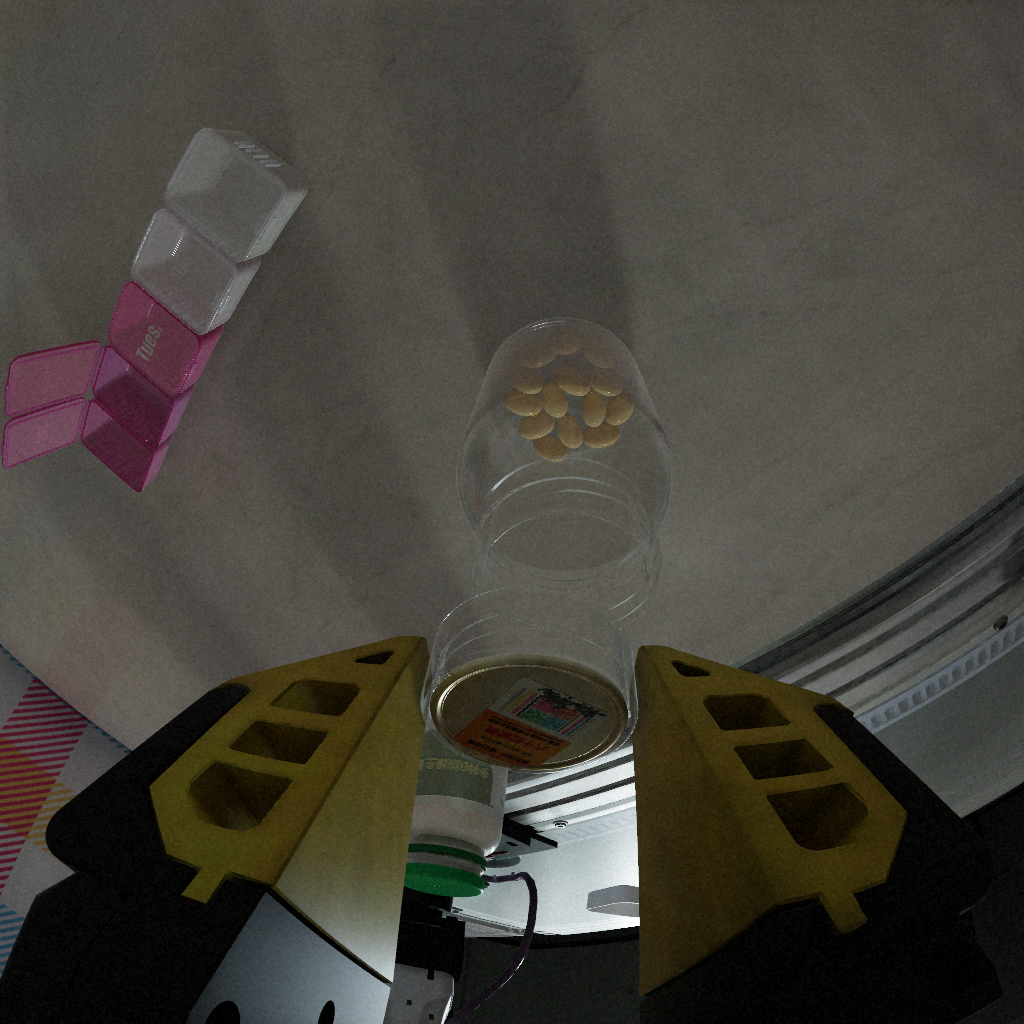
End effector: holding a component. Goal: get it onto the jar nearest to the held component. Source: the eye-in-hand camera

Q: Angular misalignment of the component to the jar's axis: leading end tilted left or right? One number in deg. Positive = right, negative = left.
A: 0

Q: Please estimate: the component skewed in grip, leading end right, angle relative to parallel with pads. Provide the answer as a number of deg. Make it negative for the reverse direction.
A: 1

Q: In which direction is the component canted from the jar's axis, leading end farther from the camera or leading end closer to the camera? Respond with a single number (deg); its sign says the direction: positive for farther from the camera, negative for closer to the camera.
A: 3

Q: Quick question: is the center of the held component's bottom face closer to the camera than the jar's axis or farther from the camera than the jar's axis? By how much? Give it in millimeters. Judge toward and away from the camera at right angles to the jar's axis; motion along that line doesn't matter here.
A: Farther, 18 mm
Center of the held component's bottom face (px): (532, 660)
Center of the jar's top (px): (565, 582)
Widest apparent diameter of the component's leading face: 198 px
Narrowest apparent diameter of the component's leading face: 131 px
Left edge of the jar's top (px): (471, 579)
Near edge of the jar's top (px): (569, 504)
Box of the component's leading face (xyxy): [434, 585, 632, 717]
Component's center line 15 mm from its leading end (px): (527, 723)
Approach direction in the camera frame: [0.08, -0.57, 0.82]
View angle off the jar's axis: 43 deg
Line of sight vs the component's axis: 49 deg
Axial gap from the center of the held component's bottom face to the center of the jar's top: 4 mm
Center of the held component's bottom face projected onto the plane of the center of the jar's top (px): (533, 646)
